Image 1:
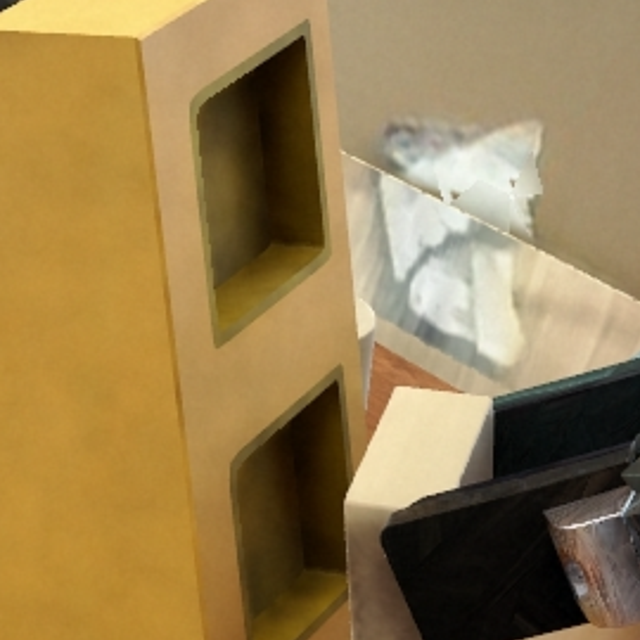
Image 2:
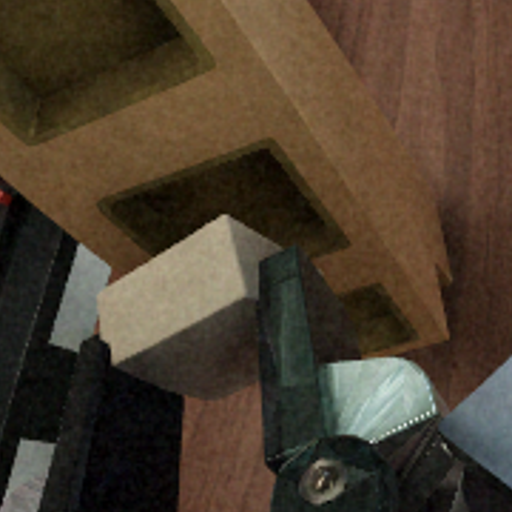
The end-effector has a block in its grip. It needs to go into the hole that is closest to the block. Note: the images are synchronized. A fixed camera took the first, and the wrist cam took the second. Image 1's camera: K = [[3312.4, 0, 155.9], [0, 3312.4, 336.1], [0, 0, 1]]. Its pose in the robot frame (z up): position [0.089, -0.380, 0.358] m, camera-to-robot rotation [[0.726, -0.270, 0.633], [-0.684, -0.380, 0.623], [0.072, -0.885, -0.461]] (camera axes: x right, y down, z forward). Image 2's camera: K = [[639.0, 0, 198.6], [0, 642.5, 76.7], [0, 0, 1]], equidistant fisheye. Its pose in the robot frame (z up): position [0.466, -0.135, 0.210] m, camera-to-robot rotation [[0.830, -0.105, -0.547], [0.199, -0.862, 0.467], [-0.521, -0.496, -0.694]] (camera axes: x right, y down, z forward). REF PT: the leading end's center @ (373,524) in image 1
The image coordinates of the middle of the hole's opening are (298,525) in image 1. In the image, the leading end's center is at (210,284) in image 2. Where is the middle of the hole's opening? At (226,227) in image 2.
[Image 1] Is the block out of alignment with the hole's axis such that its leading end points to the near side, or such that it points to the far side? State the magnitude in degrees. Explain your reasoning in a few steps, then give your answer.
If it were straight, the block would be seen about 65° from end-on
It's seen about 77° from end-on
Its back end leans 77 - 65 = 12° to the far side, so its leading end points to the near side
=> 12° to the near side

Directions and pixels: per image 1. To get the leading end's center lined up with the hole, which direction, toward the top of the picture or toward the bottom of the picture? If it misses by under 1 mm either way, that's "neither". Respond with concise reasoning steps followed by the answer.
Leading end at (373,524), hole at (298,525)
Gap along the axis ≈ 13.2 mm
Pushed straight in, it lands at (291,514)
Its miss has a component of 10.5 px toward the top of the picture
Scale that way ≈ 6.86 px/mm
Offset = 10.5 / 6.86 = 1.5 mm
=> down

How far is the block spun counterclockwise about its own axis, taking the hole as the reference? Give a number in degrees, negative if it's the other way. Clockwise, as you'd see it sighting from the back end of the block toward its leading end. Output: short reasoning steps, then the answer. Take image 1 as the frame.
Across its leading end, its midline runs from (368,440) to (377,605)
Matched to the hole, that would run from (373,432) to (373,614)
So it's rolled about 9° counterclockwise
=> 9

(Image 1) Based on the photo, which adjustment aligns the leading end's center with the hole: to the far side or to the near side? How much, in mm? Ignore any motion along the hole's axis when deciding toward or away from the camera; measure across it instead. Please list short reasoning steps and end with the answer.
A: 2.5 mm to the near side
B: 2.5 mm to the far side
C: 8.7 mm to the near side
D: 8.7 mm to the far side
Image 1: leading end at (373,524), hole at (298,525)
Image 2: leading end at (210,284), hole at (226,227)
Let g be the gap along the axis, d the offset away from image 1's camera, and s the offset downward in image 1
s ≈ -1.5 mm
In image 1 it looks 10.7 mm out along the axis: 0.9 g + 0.44 d = 10.7
In image 2 it looks -2.6 mm across the axis (right is positive): 1.0 d + 0.04 s = -2.6
Solving: g = 13.1 mm, d = -2.5 mm
=> B
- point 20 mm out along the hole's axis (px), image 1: (422,541)
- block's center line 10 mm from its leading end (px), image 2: (220,334)
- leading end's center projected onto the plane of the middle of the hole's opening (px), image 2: (212,222)

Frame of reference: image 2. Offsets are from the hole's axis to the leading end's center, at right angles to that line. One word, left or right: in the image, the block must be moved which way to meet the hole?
right

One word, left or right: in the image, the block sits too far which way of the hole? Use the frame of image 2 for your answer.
left

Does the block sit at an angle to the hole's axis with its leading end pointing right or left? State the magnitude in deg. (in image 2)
11° left
